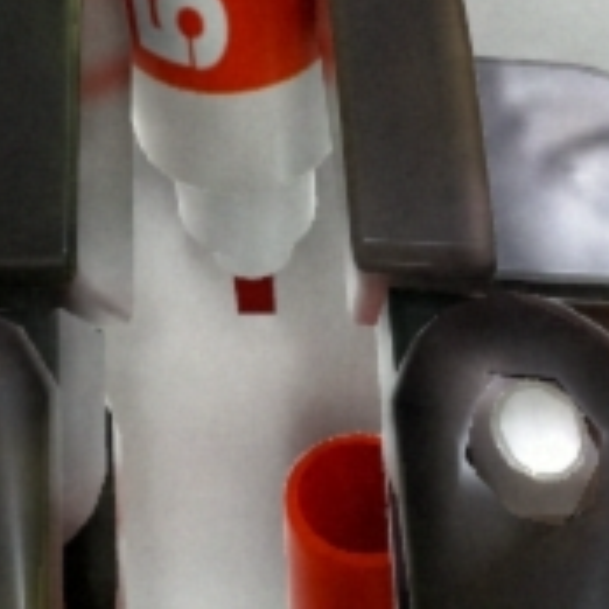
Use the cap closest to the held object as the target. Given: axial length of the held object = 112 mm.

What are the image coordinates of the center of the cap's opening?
[362, 495]
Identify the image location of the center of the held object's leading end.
[256, 299]
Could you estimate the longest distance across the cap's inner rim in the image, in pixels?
132
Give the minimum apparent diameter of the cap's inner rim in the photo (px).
109
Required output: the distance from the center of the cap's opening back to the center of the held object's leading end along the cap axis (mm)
25.8
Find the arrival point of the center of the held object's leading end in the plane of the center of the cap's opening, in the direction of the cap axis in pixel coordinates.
[291, 522]
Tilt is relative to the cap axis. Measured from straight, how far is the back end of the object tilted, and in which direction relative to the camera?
10°, toward the camera
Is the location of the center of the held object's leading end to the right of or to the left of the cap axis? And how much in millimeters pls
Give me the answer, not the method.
6.9 mm left
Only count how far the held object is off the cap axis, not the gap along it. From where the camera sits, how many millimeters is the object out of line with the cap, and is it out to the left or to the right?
6.9 mm, to the left
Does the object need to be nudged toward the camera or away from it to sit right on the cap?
Away from it
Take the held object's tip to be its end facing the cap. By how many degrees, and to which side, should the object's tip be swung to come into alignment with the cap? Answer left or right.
2 degrees, right
